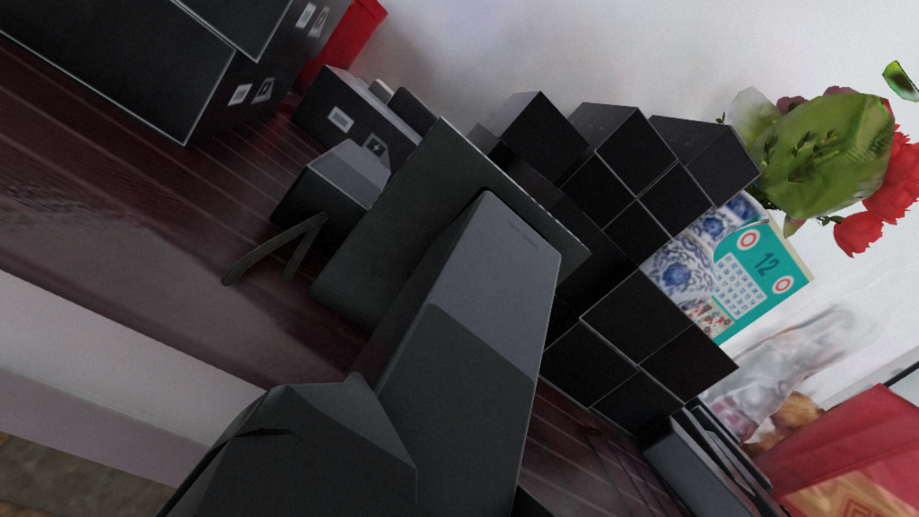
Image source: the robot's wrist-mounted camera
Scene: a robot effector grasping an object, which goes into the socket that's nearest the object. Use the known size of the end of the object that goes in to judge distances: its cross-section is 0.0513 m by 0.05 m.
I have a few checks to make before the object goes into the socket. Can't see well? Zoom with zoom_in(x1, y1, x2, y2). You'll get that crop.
zoom_in(320, 50, 700, 430)
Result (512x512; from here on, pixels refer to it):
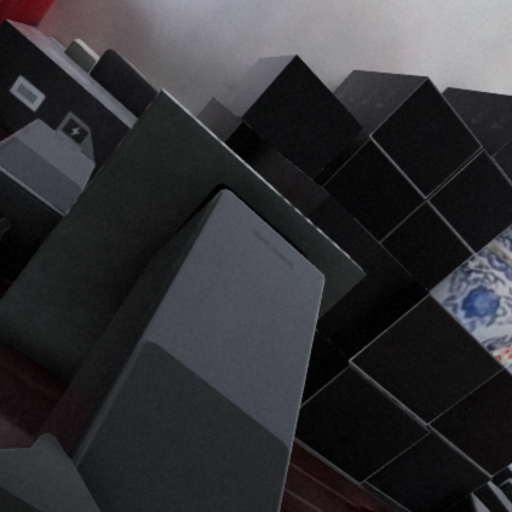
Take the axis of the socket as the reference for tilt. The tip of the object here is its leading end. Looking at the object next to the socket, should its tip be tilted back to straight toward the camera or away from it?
Its tip should be tilted back away from the camera.
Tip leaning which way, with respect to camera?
Toward the camera.
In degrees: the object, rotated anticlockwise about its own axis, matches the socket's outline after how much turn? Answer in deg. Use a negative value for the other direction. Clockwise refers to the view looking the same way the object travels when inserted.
-1
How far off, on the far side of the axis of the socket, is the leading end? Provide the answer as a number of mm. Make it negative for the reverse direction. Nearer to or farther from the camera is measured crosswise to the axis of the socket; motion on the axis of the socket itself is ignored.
-5
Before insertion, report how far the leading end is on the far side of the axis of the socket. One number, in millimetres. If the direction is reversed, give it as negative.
-5
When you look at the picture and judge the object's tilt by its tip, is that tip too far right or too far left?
The tip is too far right.
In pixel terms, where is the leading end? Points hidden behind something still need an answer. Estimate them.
(235, 264)
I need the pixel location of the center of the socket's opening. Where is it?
(226, 264)
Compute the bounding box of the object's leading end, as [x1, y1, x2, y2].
[154, 184, 327, 327]
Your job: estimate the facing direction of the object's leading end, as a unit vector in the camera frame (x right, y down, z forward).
[0.33, -0.63, 0.70]
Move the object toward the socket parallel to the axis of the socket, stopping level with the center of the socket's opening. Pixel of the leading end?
(230, 251)
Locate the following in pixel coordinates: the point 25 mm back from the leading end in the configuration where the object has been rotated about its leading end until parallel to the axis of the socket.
(245, 293)
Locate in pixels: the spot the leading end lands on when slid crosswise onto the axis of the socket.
(230, 279)
